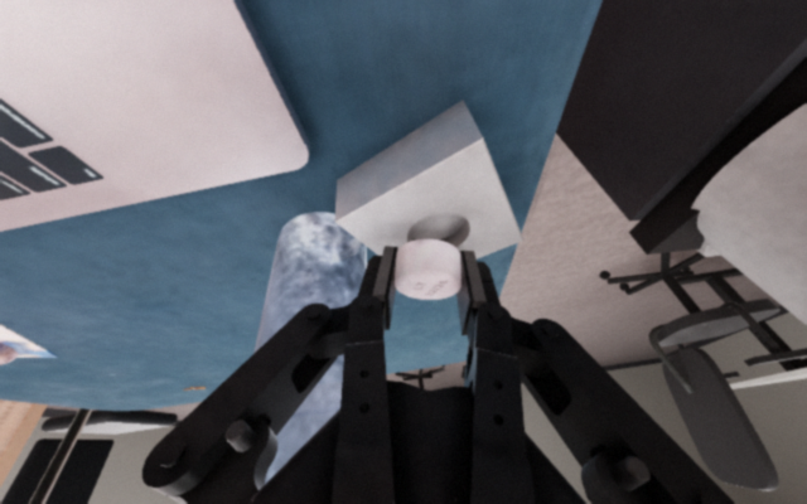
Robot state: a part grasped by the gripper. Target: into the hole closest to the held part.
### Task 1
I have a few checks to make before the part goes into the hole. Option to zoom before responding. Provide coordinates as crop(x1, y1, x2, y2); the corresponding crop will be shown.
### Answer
crop(310, 150, 500, 340)
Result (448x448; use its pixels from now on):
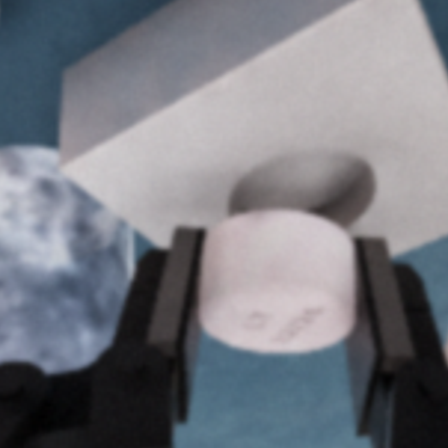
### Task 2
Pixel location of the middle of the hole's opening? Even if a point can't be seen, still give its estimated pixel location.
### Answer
[301, 201]
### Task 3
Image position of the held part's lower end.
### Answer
[277, 251]
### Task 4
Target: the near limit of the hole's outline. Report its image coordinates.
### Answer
[291, 150]
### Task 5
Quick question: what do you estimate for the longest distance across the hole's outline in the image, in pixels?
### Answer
151 px
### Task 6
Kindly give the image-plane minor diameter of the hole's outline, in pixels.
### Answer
94 px
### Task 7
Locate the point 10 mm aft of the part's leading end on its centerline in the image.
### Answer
[276, 292]
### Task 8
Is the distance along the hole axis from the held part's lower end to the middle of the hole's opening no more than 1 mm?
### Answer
no
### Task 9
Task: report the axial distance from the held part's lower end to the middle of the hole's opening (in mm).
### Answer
15.7 mm
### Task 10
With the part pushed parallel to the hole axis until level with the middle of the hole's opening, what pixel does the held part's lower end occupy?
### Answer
[266, 196]
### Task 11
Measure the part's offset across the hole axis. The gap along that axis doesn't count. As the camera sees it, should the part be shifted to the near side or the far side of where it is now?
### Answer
the far side
